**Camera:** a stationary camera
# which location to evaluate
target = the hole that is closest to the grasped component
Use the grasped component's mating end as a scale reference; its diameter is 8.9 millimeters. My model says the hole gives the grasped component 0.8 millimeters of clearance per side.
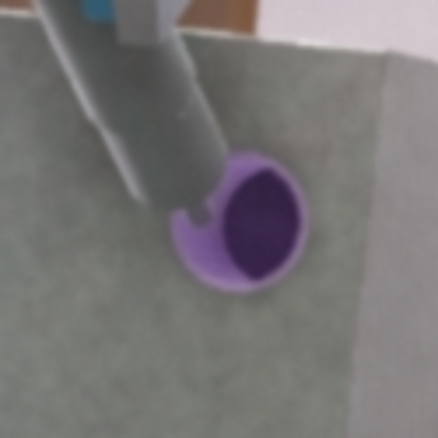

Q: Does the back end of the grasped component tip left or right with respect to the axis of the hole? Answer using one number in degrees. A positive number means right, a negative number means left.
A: -3
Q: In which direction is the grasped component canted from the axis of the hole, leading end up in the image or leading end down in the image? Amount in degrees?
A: Down, 29°
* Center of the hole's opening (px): (239, 221)
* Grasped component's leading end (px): (203, 221)
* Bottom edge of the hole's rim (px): (239, 284)
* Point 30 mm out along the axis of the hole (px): (158, 210)
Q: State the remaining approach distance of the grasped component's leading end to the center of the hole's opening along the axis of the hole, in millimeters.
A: Unclear from nearly end-on: about 0 to 22 mm. A look from the side would help.
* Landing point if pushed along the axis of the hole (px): (204, 221)
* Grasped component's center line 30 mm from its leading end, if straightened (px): (121, 211)
